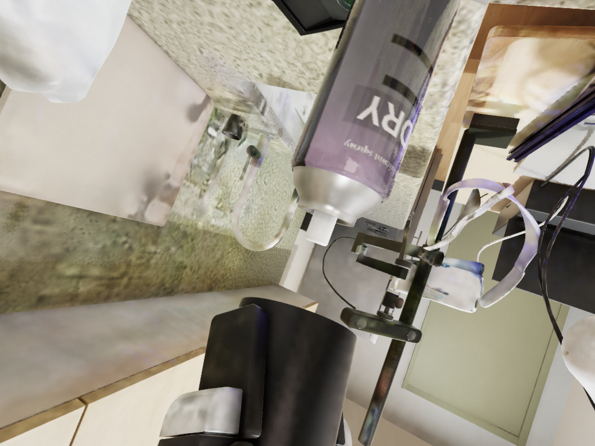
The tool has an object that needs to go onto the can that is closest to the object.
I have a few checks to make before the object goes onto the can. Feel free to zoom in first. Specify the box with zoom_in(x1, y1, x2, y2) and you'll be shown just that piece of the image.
zoom_in(160, 176, 430, 446)
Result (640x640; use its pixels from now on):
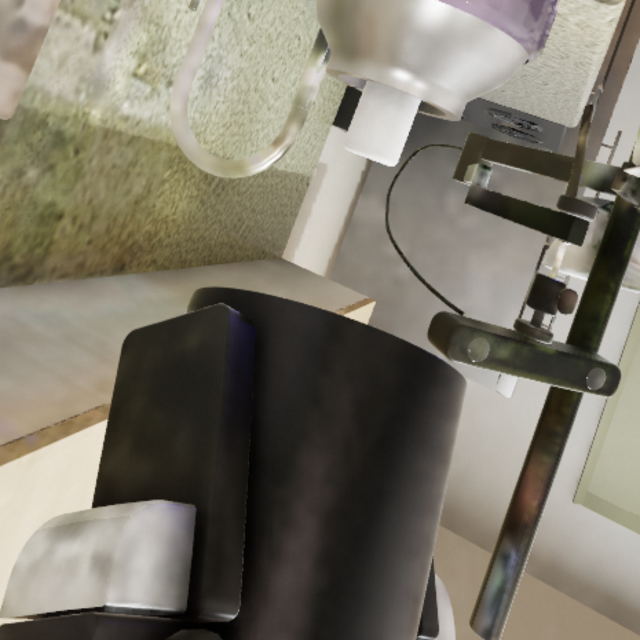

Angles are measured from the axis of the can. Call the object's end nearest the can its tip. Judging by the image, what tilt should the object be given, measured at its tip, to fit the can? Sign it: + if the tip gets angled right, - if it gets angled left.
3°

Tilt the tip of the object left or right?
Right

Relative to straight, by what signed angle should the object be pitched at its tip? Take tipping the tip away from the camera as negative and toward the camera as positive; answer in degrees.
+24°

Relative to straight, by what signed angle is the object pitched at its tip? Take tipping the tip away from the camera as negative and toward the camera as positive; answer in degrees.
-24°

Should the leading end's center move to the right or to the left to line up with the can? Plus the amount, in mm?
4.9 mm left

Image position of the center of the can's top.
(368, 158)

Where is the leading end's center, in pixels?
(326, 341)

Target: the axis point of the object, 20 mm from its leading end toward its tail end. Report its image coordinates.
(290, 458)

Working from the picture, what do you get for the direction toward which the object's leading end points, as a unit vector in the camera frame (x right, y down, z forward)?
[0.30, -0.83, 0.46]

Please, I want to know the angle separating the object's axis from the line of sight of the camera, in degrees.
80

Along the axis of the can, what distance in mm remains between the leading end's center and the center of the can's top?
34.1 mm

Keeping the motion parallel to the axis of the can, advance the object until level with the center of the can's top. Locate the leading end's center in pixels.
(392, 166)

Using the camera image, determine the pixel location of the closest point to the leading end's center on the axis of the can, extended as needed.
(309, 312)

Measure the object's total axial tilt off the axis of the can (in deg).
24
